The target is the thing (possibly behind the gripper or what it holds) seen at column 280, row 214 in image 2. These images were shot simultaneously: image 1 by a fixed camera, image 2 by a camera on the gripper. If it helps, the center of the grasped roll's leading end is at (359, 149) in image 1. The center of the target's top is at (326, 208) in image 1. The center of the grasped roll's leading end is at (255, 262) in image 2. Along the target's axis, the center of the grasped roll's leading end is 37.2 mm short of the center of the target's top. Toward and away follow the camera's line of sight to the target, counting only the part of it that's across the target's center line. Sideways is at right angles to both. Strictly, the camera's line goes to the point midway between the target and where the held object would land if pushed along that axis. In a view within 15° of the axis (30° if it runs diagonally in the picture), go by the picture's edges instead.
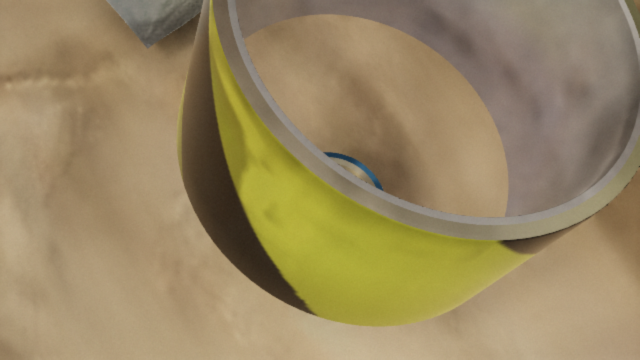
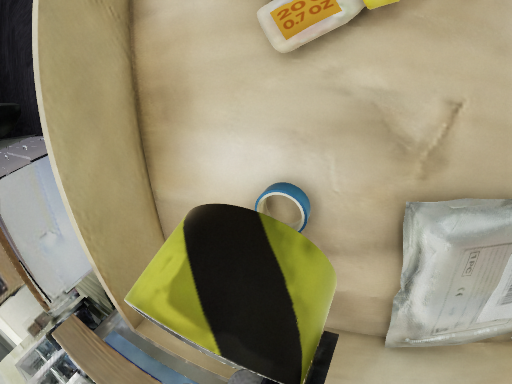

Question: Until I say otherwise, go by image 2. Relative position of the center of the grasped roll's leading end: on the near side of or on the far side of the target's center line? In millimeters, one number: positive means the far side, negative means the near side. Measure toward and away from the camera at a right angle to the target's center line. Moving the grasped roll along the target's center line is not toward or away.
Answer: 8
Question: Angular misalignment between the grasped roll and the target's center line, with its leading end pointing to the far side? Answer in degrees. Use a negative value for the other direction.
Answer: -16
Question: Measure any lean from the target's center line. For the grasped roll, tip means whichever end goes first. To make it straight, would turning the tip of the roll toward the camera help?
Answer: No
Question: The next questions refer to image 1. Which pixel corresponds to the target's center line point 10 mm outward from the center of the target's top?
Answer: (326, 197)
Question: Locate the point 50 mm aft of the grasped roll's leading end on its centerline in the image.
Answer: (443, 24)
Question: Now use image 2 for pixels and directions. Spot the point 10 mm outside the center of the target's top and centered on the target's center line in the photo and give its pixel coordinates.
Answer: (274, 223)
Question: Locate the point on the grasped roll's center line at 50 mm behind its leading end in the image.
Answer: (209, 348)
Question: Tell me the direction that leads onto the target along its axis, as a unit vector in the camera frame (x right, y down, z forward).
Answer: [0.39, -0.43, 0.82]
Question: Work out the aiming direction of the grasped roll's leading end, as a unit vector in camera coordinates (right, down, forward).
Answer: [0.40, -0.65, 0.64]
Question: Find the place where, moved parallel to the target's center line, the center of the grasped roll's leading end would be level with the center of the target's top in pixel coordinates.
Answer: (277, 225)
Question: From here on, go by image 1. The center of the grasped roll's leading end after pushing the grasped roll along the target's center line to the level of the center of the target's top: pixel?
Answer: (352, 198)
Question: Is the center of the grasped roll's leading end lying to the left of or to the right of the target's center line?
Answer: Right
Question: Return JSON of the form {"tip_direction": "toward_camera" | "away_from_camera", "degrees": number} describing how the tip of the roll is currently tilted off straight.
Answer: {"tip_direction": "toward_camera", "degrees": 7}
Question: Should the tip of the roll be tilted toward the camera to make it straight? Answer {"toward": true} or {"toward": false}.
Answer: {"toward": false}
